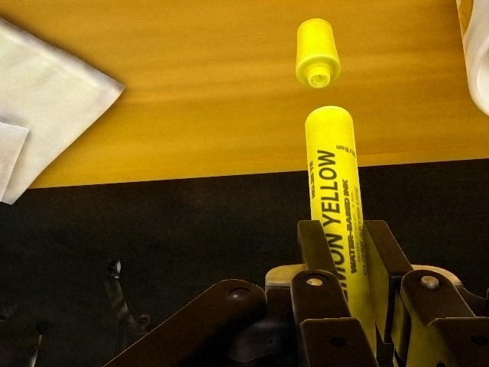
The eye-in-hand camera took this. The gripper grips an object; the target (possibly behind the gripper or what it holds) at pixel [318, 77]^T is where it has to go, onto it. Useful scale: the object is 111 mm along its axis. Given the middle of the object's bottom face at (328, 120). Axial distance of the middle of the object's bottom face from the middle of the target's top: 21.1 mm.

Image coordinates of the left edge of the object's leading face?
(305, 123)
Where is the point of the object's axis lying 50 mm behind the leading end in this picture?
(338, 233)
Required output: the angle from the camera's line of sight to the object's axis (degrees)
49 degrees
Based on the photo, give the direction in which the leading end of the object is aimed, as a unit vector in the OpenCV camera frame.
[0.02, -0.83, 0.56]
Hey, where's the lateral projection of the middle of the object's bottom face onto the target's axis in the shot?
(322, 116)
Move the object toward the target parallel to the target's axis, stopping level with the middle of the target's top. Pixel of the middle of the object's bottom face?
(324, 81)
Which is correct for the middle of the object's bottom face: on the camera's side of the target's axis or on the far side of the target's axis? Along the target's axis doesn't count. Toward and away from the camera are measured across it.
Far side
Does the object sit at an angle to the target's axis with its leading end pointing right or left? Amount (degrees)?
Right, 1 degree
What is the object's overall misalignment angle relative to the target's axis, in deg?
1 degree
